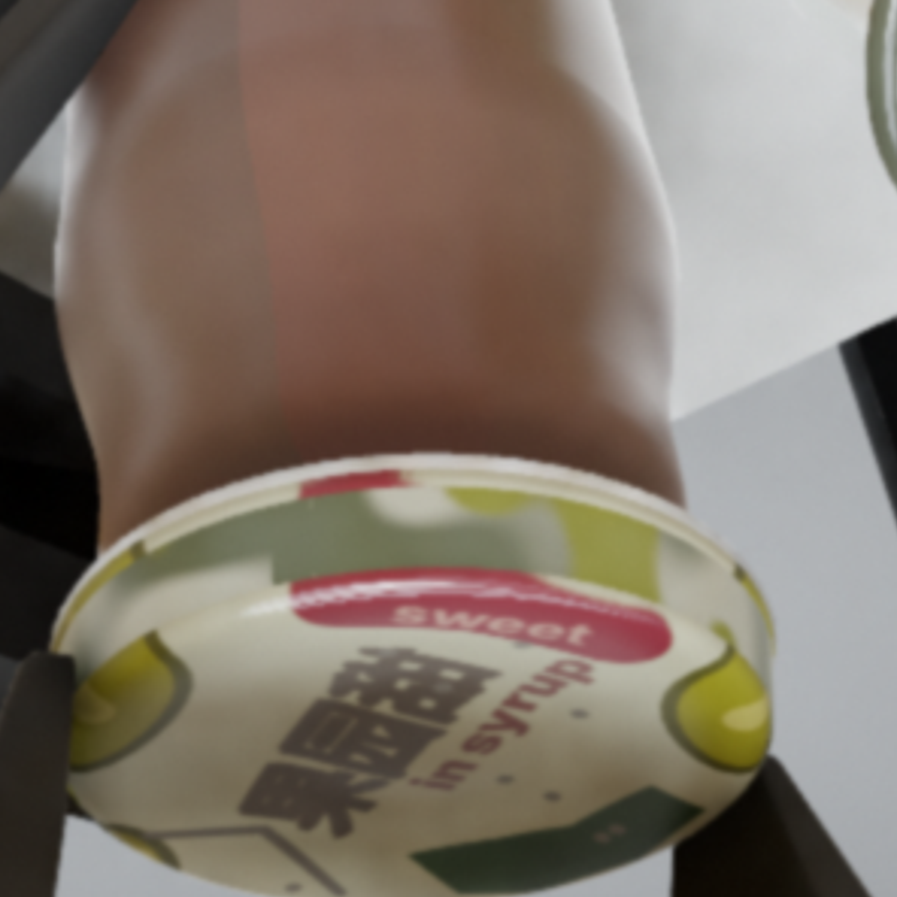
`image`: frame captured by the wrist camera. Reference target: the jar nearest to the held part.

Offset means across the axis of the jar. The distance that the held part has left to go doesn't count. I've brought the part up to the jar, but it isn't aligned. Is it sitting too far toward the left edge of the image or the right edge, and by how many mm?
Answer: The right edge, 1 mm
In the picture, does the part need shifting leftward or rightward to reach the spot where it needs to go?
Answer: It needs shifting leftward.
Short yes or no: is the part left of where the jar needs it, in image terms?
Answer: No
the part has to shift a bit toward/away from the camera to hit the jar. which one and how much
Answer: away, 6 mm
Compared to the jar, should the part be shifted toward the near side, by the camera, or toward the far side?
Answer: Toward the far side, 6 mm.
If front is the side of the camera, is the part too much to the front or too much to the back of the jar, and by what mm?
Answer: Too much to the front, 6 mm.
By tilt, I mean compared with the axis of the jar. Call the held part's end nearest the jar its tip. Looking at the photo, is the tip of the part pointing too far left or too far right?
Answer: It's pointing too far right.
